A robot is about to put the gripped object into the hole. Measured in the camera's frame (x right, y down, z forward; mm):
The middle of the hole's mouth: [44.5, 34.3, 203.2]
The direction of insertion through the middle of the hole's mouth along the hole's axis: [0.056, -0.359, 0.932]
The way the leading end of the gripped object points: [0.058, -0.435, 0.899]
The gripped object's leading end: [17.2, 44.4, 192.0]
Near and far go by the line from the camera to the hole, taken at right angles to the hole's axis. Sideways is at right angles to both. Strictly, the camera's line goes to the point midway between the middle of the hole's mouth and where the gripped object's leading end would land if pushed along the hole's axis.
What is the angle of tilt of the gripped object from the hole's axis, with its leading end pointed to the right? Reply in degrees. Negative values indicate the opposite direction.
1.0
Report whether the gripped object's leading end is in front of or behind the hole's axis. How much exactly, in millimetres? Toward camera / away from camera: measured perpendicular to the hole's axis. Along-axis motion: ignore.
Behind, 0.3 mm
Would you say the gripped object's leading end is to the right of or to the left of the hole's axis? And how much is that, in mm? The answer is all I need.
Left, 27.0 mm
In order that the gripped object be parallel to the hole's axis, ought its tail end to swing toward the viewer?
Yes
